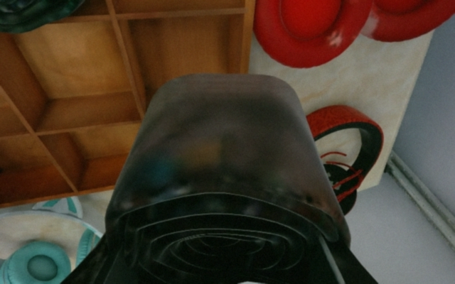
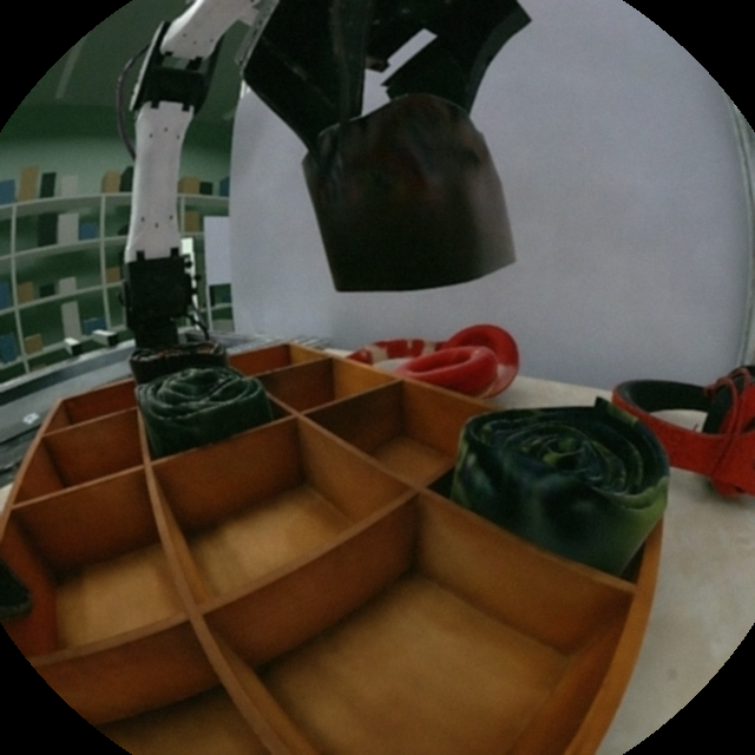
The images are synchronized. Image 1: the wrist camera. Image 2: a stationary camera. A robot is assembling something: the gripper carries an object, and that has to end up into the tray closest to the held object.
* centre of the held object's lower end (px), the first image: (224, 138)
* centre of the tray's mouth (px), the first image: (189, 72)
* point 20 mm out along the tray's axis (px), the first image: (192, 87)
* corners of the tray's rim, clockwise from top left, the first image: (117, 19), (244, 13), (237, 108), (144, 119)
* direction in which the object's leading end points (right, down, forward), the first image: [0.00, -0.69, 0.72]
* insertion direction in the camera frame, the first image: [-0.23, -0.71, 0.67]
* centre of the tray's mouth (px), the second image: (408, 416)
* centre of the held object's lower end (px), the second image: (425, 271)
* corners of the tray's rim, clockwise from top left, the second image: (301, 414), (403, 379), (510, 414), (416, 485)
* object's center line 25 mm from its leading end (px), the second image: (416, 221)
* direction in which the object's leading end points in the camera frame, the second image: [0.20, 0.88, 0.44]
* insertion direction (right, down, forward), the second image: [0.01, 0.94, 0.33]
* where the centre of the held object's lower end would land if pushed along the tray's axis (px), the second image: (420, 409)
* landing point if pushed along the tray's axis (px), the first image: (203, 70)
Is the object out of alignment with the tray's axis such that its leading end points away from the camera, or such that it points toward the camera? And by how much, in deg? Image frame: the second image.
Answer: 9° away
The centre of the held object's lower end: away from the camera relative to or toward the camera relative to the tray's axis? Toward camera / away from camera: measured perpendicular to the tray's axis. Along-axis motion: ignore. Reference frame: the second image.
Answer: away
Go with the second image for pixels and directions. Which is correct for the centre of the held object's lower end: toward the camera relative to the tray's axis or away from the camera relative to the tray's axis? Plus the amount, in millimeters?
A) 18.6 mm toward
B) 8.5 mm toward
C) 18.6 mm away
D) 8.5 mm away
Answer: D
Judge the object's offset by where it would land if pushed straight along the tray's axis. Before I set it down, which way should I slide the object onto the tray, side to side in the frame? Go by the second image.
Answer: Left
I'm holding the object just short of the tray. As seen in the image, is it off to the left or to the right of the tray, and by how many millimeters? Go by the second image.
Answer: To the right, 6.5 mm
